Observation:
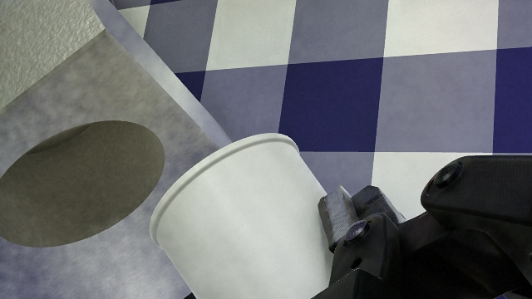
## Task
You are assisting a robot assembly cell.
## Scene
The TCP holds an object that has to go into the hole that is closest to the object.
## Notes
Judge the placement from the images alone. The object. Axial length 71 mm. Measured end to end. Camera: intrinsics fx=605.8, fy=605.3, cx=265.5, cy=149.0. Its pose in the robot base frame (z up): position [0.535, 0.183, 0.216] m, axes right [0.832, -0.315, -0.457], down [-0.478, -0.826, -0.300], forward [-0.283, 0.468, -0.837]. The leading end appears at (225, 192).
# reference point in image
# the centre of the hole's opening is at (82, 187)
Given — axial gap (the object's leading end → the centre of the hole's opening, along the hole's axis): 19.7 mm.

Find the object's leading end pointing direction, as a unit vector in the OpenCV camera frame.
[-0.53, -0.71, 0.46]

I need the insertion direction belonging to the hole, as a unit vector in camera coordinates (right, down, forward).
[-0.51, -0.68, 0.52]

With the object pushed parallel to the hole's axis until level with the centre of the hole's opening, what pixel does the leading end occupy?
(192, 143)

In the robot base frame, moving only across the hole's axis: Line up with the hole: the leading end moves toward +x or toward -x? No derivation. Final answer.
-x

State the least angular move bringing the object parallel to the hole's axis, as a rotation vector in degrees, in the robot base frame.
[-4, -1, 1]

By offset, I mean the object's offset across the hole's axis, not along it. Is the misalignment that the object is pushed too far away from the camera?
Yes

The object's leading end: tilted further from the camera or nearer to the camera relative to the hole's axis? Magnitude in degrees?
nearer, 4 deg

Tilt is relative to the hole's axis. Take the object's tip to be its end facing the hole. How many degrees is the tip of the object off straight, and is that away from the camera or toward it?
4°, toward the camera

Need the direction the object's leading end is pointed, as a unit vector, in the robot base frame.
[-0.23, 0.97, 0.08]

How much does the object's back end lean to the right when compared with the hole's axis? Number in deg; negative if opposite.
1
